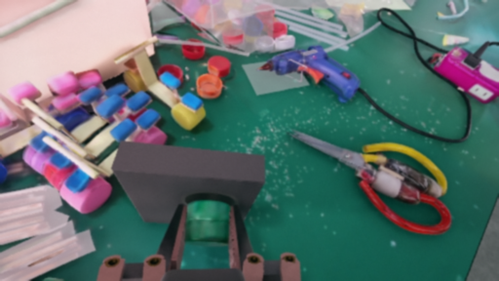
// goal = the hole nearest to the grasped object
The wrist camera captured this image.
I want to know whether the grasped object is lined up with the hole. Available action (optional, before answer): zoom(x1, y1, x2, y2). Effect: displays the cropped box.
zoom(140, 160, 240, 260)
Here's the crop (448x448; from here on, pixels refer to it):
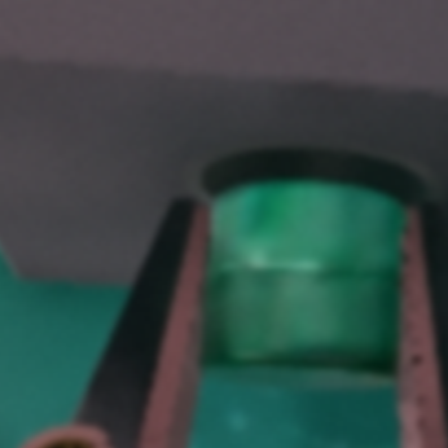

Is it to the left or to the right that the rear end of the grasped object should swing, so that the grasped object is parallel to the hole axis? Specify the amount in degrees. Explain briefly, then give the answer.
Leading end at (312, 204)
20 mm back along its center line: (299, 333)
If it were straight, that would be at (298, 331)
The difference has a component of 0.5 px to the right
At about 6.54 px/mm, that's 0.5 / 6.54 = 0.1 mm
Its rear end leans asin(0.1 / 20) = 0° that way
So: 0°

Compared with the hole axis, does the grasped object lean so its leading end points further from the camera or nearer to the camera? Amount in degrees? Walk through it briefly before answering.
If it were straight, the grasped object would be seen about 71° from end-on
It's seen about 76° from end-on
Its rear end leans 76 - 71 = 5° further from the camera, so its leading end points nearer to the camera
So: nearer, 5°

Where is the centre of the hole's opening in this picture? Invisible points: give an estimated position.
(316, 189)

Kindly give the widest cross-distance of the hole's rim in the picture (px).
230 px

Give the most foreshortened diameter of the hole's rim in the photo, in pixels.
76 px

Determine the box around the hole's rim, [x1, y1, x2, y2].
[200, 147, 429, 225]

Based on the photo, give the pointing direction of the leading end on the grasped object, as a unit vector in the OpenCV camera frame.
[0.02, -0.87, 0.49]

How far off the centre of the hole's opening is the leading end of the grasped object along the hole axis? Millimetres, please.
2.6 mm

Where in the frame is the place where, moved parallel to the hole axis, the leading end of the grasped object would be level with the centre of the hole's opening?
(313, 189)
